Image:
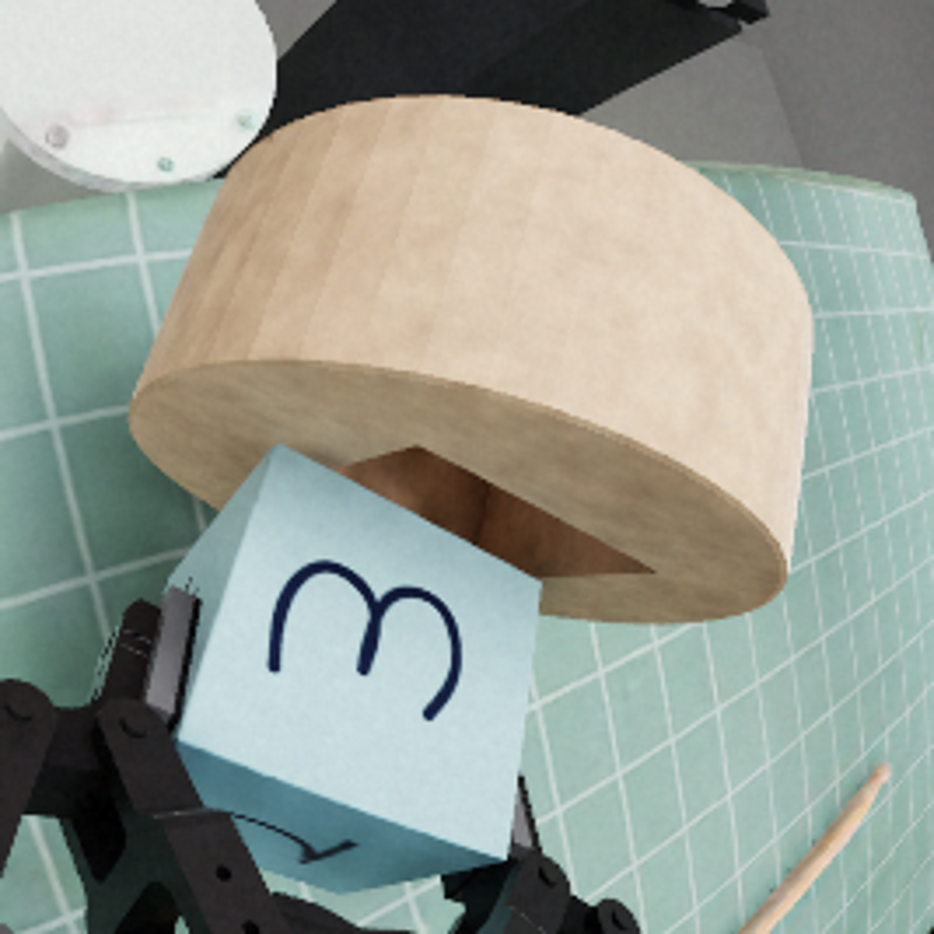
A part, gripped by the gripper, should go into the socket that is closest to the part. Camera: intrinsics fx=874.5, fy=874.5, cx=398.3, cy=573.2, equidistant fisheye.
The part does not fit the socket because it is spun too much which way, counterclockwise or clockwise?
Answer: counterclockwise

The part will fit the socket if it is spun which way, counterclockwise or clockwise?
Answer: clockwise

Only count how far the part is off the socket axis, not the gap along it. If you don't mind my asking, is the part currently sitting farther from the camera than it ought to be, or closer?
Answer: farther

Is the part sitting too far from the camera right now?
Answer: Yes

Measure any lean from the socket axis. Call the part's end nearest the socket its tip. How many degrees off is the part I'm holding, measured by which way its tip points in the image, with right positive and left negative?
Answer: -2°

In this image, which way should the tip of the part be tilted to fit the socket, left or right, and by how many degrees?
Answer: Right, 2 degrees

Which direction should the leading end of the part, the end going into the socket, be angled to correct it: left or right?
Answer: right

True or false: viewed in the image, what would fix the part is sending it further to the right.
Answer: True

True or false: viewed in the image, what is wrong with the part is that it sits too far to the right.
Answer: False

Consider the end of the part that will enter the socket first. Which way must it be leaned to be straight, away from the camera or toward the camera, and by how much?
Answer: Toward the camera, 21°

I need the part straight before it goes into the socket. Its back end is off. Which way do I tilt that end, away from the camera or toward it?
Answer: Away from the camera.

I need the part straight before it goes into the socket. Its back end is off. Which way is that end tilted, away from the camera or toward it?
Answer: Toward the camera.
